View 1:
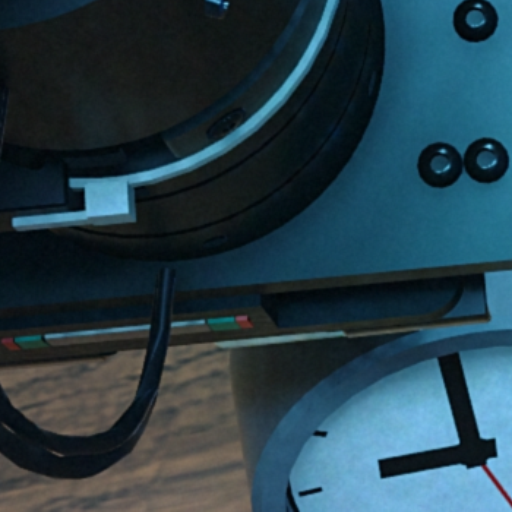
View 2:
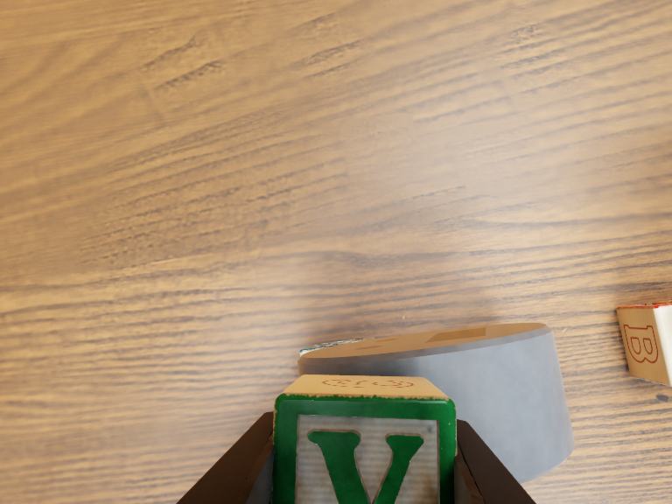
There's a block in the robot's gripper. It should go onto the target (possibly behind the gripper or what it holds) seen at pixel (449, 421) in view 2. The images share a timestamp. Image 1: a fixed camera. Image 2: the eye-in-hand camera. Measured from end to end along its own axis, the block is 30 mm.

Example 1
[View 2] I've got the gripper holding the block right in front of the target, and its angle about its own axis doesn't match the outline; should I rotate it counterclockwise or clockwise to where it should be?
Rotate it 8.8° counterclockwise.

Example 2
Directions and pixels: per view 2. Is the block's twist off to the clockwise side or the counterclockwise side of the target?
clockwise

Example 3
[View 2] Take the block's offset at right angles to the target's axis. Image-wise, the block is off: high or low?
Low

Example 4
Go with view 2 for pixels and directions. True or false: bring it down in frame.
False

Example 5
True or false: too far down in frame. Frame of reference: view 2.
True

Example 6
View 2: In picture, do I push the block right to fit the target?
Yes
